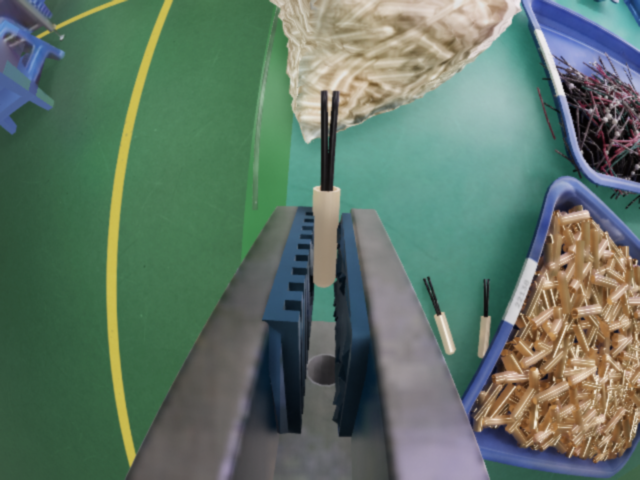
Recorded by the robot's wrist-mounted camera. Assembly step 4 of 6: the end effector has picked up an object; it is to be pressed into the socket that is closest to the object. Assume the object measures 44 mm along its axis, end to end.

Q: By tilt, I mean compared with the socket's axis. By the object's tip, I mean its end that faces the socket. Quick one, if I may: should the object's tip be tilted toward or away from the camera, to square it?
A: Away

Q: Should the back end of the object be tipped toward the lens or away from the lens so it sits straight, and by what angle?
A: Toward the lens, 6°

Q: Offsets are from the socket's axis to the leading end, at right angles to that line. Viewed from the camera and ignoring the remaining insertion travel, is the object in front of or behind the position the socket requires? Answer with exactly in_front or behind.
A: behind

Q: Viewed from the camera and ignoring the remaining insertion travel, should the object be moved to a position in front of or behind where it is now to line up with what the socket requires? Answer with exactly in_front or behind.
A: in_front

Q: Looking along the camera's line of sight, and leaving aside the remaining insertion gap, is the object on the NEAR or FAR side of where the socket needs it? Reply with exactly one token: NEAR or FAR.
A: FAR

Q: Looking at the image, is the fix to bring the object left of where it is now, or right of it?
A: The fix is to bring it right.
